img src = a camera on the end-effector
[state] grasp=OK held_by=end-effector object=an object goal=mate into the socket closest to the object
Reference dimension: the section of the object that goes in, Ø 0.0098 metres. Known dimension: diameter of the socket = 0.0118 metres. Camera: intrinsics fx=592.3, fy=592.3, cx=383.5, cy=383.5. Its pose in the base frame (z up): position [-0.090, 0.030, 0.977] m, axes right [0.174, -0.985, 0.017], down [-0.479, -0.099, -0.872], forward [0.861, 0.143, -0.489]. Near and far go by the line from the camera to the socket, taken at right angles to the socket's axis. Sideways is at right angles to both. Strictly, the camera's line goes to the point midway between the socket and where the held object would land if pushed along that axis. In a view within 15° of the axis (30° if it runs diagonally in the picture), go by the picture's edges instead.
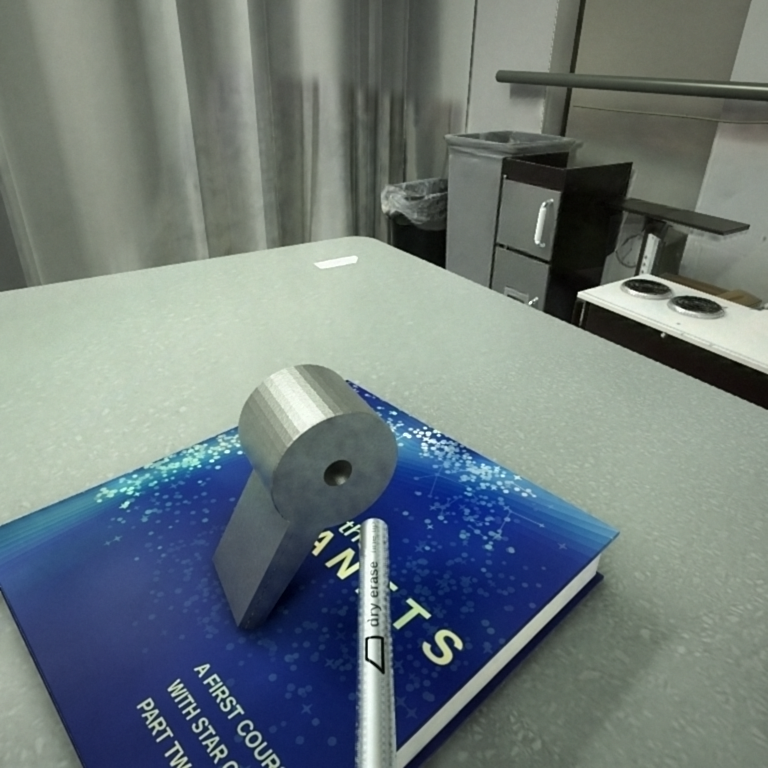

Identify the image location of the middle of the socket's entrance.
[337, 473]
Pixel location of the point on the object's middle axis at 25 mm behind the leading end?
[374, 584]
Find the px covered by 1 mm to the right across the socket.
2.7
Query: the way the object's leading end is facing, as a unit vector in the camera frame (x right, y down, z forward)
[-0.02, -0.50, 0.87]
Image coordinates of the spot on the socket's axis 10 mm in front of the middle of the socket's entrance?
[349, 488]
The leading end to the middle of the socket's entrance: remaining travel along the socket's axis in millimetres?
27 mm
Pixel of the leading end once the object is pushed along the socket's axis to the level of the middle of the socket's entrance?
[340, 482]
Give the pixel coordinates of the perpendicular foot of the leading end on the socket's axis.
[371, 517]
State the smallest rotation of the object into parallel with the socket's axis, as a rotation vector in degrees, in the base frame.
[0, 1, 27]
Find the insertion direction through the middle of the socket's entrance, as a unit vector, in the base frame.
[0.79, 0.62, 0.00]
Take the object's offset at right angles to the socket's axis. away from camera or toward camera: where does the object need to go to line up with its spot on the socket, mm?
toward camera, 5 mm
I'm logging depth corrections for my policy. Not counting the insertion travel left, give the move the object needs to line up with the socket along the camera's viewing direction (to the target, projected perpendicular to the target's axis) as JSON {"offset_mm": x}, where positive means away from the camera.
{"offset_mm": -5}
